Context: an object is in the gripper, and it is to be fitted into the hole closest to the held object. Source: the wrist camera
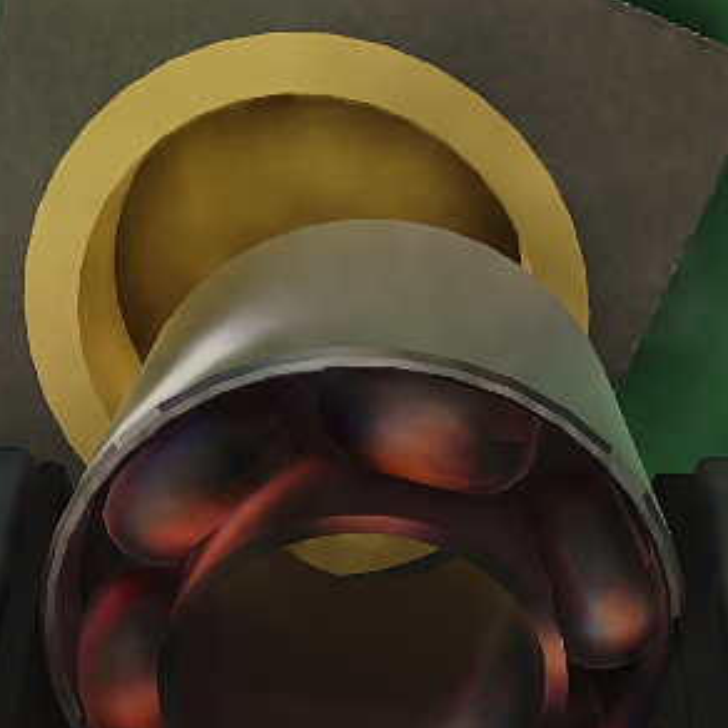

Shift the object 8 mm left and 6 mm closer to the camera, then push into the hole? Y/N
Yes. It's already straight, so go ahead.
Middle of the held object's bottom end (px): (375, 459)
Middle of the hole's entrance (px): (309, 334)
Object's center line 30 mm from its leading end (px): (366, 637)
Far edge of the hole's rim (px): (290, 534)
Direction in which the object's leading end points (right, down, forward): [-0.02, -0.48, 0.88]
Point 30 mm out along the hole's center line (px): (285, 457)
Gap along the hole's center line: 14 mm
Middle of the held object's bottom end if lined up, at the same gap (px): (299, 386)
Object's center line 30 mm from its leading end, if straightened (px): (368, 633)
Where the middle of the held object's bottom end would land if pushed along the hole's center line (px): (377, 401)
